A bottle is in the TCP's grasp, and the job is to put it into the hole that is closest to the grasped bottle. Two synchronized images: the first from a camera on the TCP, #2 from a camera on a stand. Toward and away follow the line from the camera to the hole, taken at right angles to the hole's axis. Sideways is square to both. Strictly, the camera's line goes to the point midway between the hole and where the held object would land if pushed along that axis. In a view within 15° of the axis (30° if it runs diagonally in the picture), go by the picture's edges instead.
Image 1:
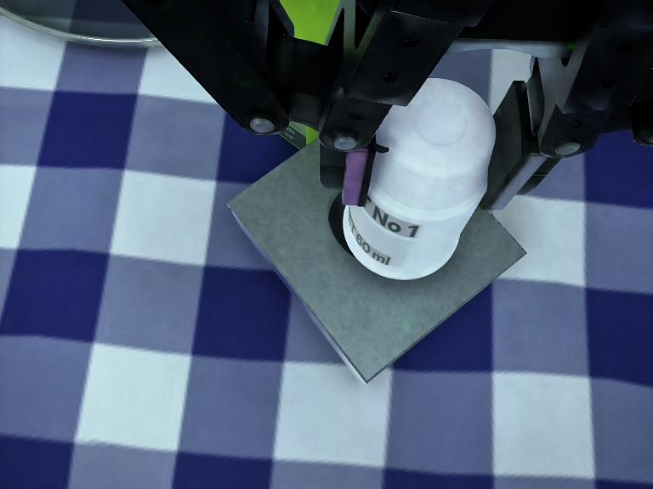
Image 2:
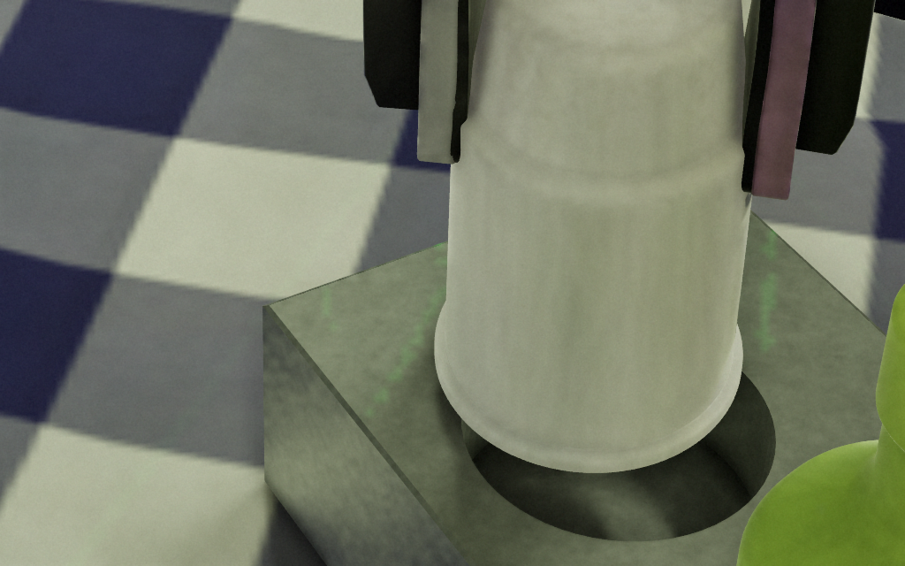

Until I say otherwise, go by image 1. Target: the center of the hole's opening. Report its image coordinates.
(384, 210)
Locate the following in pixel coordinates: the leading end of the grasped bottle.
(400, 224)
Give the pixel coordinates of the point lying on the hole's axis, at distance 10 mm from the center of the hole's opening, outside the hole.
(387, 202)
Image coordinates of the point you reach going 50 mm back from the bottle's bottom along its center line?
(425, 159)
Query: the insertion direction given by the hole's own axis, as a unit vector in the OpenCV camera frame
[0.01, 0.25, 0.97]
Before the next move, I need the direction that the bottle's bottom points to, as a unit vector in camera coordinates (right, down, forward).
[-0.02, 0.35, 0.94]
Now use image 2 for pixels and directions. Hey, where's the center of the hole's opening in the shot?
(618, 424)
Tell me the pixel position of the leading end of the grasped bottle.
(587, 353)
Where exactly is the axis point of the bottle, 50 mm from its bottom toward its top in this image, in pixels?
(607, 95)
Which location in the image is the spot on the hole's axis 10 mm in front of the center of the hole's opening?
(625, 373)
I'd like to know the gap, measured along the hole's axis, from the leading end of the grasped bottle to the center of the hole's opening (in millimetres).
6.0 mm
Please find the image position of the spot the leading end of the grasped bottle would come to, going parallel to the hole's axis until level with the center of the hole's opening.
(584, 384)
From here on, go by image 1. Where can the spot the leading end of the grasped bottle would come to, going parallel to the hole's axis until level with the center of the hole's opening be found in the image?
(399, 228)
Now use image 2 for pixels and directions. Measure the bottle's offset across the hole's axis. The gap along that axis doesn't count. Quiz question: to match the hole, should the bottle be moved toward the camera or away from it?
Toward it
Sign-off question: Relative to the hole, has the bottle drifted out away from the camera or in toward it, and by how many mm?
Out away from the camera, 7.5 mm
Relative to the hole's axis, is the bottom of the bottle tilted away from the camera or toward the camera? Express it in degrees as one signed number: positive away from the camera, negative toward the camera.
6
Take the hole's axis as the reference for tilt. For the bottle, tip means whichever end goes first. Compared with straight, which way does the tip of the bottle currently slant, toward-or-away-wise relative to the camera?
Away from the camera
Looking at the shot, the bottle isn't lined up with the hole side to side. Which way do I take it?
Right
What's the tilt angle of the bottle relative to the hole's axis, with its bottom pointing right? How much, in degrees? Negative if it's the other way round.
1
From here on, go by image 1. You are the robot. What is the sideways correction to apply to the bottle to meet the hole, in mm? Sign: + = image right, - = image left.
-7.8 mm
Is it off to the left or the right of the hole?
right
